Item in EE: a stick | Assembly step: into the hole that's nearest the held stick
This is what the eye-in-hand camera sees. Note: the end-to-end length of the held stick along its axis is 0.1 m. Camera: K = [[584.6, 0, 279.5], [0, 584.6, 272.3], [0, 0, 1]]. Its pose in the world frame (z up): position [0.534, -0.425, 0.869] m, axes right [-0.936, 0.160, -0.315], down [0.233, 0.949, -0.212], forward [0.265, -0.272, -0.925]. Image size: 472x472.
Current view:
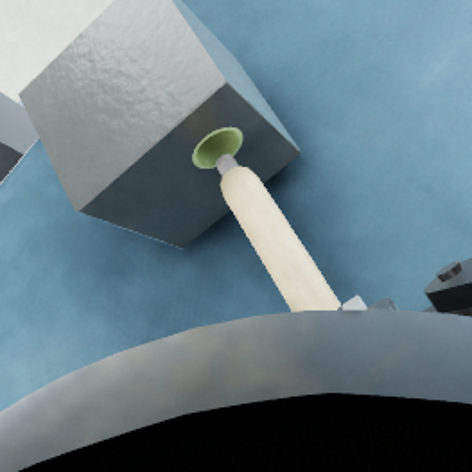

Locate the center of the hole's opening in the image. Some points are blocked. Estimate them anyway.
[218, 148]

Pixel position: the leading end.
[222, 158]

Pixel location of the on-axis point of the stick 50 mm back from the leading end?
[303, 287]

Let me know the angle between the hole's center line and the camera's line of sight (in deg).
56°

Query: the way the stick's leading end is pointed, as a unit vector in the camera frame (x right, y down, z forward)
[-0.50, -0.81, 0.31]

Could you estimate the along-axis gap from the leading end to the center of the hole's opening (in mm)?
3 mm

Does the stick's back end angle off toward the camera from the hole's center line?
No

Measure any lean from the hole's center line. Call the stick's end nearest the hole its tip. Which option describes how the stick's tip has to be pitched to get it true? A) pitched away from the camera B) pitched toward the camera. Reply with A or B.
A

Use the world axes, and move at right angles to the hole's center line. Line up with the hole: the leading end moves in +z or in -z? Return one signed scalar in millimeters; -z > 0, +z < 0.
-2

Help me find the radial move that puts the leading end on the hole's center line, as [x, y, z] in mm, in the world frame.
[-0.7, -0.3, 1.8]

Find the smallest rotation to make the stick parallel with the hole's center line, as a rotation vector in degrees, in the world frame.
[2, 1, 1]
